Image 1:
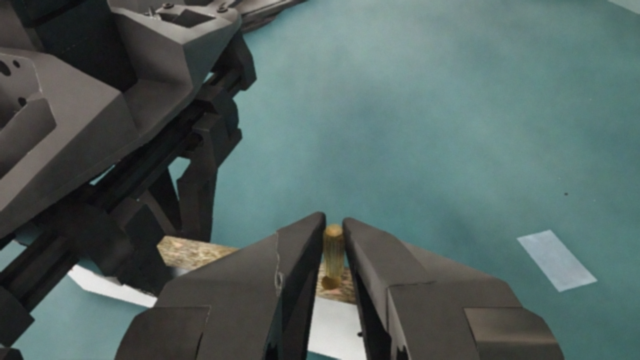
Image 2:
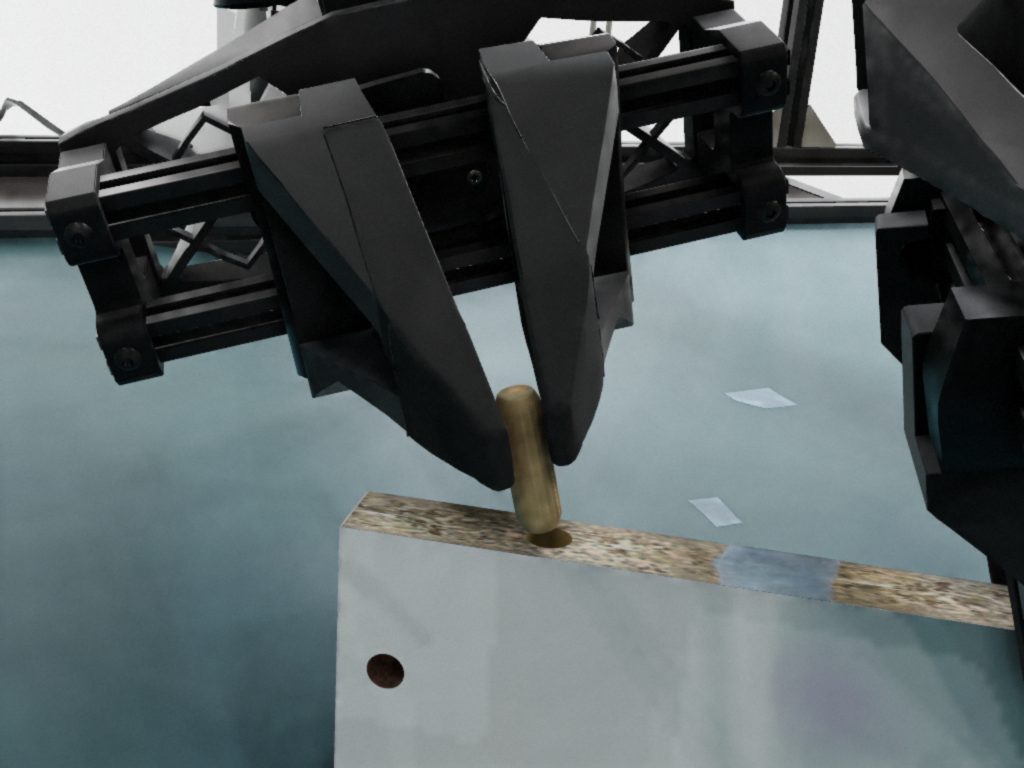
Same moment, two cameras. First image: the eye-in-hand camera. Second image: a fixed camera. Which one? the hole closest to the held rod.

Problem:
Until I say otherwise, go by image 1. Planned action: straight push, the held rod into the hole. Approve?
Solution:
Not yet. Tilt the held rod's back end 14 deg to the left and 6 deg away from the viewer, pivoting on its leading end. Move the held rod 2 mm to the left and 1 mm toward the viewer. Then slide it straight in.
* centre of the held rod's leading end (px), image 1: (333, 272)
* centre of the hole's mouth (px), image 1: (331, 281)
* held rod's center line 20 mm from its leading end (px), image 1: (334, 238)
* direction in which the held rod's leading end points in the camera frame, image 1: [0.01, 0.74, 0.67]
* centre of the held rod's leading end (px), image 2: (541, 525)
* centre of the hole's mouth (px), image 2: (548, 537)
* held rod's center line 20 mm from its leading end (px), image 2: (520, 418)
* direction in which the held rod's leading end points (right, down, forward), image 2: [0.18, 0.91, 0.37]
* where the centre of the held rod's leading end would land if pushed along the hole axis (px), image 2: (540, 542)
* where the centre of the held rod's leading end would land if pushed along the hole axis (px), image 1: (335, 277)

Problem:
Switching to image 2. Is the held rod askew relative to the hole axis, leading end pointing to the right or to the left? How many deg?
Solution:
right, 15 deg

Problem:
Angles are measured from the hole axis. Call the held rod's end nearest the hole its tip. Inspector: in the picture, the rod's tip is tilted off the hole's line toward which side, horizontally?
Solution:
Right
